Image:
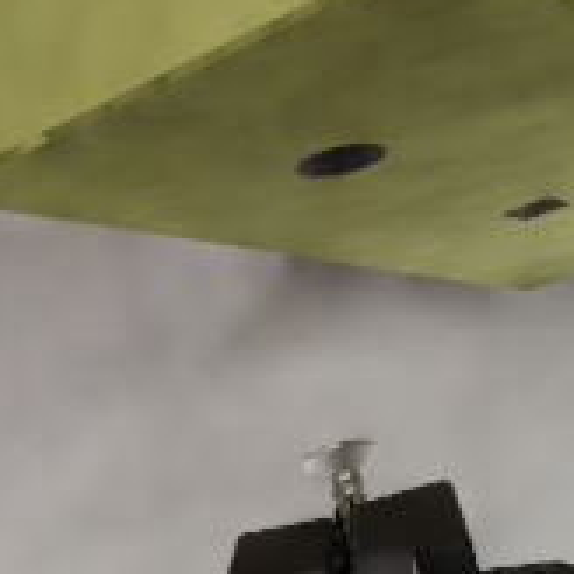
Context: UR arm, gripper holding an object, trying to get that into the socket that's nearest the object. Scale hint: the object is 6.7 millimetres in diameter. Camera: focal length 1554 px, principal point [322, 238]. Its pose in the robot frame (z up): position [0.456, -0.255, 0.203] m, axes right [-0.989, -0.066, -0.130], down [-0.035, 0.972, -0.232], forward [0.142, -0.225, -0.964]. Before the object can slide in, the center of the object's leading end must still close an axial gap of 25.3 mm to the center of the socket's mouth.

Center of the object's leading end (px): [339, 449]
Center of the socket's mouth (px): [341, 160]
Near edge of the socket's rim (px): [339, 147]
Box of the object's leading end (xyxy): [303, 437, 376, 461]
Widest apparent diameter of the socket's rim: 87 px
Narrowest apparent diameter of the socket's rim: 26 px
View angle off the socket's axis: 72.6°
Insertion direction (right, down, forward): [-0.20, -0.95, 0.25]
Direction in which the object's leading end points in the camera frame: [-0.21, -0.91, 0.35]
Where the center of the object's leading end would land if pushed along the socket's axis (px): [284, 181]
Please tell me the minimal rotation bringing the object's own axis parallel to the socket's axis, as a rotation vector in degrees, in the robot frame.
[-5, -1, -2]
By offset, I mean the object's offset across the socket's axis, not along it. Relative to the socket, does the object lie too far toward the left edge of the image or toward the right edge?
It lies too far toward the left edge.
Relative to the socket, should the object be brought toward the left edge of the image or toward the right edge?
It should be brought toward the right edge.
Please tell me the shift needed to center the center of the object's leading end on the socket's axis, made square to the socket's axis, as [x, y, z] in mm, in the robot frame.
[-5.5, -1.5, 2.2]
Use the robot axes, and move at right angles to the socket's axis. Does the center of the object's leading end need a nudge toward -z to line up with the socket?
No
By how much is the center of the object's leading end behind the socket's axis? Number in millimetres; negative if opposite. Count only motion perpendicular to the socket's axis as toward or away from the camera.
+2.6
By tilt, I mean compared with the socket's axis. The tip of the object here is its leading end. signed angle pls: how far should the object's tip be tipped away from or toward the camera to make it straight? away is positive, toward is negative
-5.5°
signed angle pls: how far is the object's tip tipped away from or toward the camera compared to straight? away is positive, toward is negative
+5.5°
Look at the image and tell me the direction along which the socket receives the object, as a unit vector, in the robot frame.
[0.26, -0.96, 0.00]
